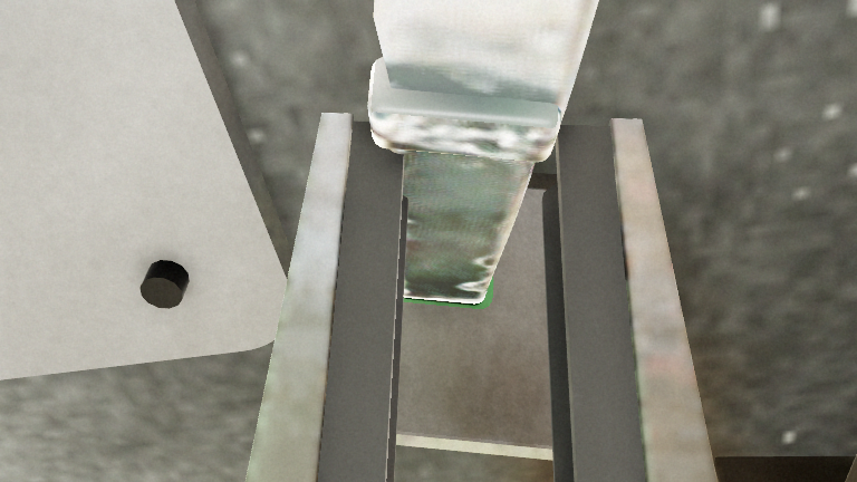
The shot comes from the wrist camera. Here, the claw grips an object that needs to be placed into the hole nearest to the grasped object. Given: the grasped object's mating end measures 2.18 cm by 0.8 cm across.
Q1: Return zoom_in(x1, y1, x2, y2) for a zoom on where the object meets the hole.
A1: zoom_in(340, 130, 610, 400)
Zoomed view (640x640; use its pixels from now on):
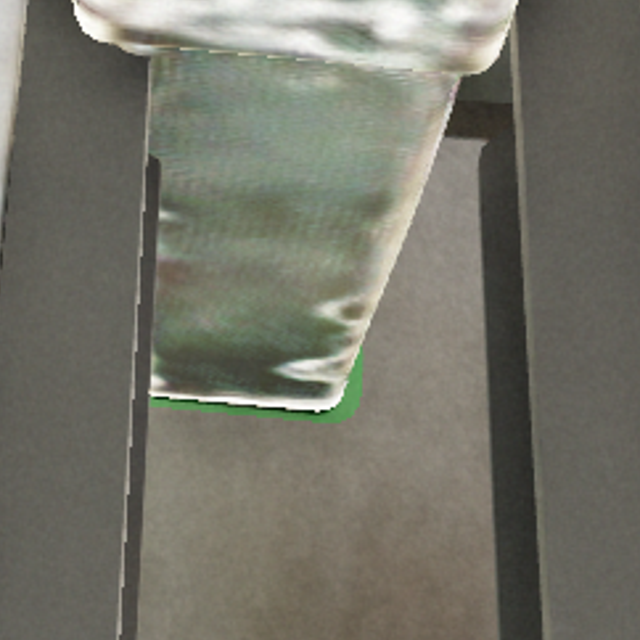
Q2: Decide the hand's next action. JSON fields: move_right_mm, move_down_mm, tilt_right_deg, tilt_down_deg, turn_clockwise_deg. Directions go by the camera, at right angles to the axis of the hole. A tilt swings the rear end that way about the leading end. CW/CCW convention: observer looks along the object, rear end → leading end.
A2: {"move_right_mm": 0.9, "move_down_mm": -6.9, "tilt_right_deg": -1, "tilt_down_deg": 0, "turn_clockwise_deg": 1}
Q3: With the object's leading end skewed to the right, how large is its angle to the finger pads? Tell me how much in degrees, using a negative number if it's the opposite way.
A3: -2
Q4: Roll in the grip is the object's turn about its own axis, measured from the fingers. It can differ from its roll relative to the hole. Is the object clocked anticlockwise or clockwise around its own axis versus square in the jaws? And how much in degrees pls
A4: 3° clockwise
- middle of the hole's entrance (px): (241, 364)
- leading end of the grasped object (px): (238, 370)
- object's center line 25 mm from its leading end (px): (247, 304)
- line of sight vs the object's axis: 14°
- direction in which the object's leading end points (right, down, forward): [-0.02, 0.29, 0.96]
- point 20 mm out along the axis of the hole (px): (245, 318)
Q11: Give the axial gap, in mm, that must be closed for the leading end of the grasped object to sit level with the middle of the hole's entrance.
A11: Can't tell exactly from nearly end-on: about 13 to 37 mm. A side view would settle it.
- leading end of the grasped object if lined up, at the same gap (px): (247, 305)
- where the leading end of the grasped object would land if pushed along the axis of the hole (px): (233, 423)
